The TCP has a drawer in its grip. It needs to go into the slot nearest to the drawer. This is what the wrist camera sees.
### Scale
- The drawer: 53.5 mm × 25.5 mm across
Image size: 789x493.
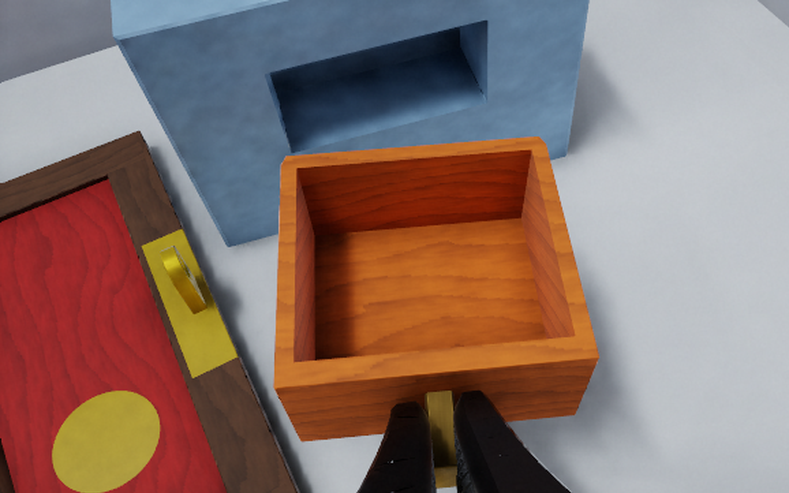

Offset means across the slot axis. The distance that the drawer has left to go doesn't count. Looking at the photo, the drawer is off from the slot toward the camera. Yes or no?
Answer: Yes
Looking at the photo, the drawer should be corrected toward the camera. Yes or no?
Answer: No
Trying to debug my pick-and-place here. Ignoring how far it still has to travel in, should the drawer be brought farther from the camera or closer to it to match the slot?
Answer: Farther
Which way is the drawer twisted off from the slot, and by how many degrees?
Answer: Clockwise, 3°
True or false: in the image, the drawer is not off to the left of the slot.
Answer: False
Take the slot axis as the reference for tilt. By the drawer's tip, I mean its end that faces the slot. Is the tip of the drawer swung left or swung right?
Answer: It's swung right.
